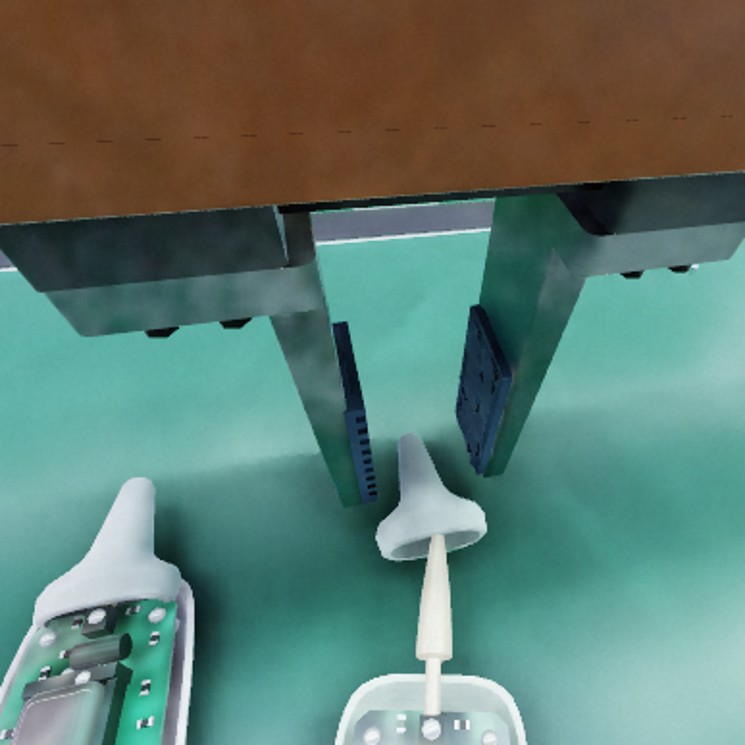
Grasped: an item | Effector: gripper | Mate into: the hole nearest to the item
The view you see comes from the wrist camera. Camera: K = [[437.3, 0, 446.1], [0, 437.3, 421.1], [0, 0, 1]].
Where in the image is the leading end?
(437, 536)
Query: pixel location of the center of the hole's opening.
(436, 544)
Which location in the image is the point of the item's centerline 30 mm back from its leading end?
(432, 690)
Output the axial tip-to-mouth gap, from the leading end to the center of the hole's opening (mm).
1.8 mm
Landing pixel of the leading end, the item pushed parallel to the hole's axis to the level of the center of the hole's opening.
(435, 529)
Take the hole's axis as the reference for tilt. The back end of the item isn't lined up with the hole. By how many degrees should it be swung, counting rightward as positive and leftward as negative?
+16°
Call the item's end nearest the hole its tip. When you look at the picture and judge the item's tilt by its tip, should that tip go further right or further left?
The tip should go further left.
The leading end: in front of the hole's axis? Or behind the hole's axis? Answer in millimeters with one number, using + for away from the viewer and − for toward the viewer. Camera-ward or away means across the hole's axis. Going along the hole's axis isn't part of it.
-6.8
